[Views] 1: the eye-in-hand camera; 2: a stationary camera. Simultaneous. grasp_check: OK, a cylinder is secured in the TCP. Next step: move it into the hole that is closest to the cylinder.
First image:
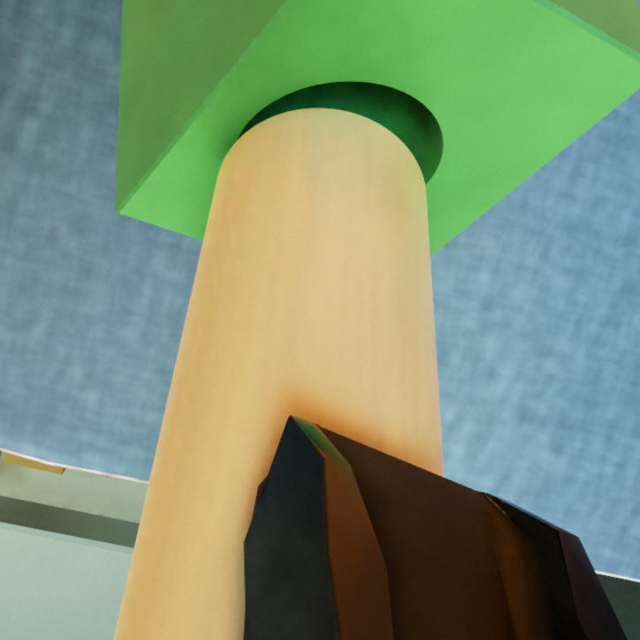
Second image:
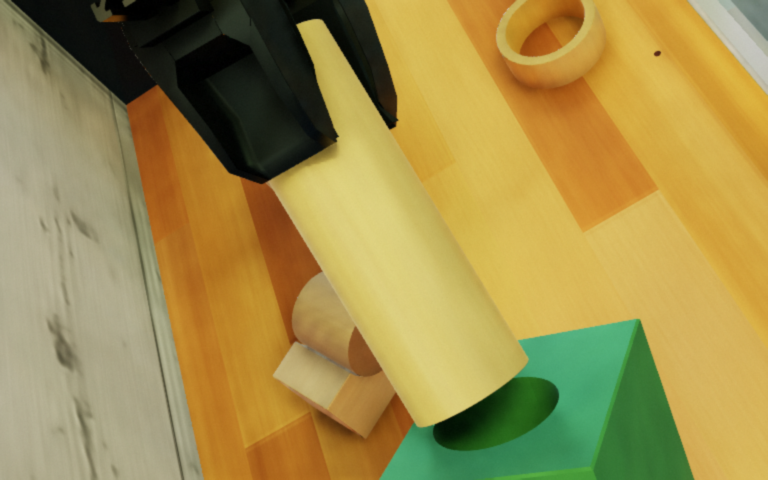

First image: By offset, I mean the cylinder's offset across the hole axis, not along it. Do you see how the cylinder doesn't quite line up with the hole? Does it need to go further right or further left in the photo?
It needs to go further right.
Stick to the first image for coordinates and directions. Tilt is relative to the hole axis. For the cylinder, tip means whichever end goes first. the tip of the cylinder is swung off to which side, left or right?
right
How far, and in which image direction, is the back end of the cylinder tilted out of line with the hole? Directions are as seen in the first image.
6° to the left
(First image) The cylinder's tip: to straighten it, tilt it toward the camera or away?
Toward, by 17°.
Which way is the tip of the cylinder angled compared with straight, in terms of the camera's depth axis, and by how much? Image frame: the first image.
Away from the camera, 17°
